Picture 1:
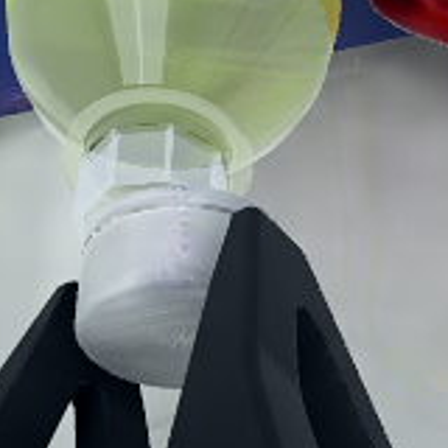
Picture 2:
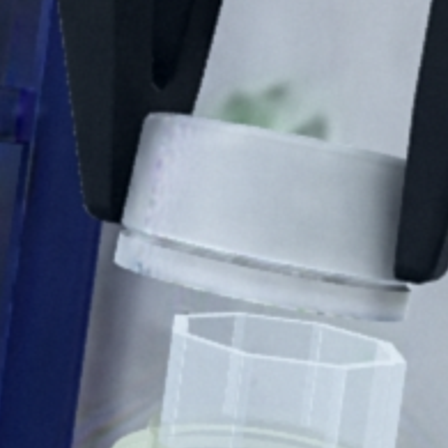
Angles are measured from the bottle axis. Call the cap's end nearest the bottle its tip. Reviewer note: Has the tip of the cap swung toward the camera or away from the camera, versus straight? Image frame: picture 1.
The tip has swung 5° toward the camera.
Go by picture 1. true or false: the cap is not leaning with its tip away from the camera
true
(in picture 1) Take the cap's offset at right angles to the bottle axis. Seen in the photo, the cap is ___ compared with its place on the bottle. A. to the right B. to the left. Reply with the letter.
A
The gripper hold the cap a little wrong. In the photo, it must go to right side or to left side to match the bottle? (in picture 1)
Left side
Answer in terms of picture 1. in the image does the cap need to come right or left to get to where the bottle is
left
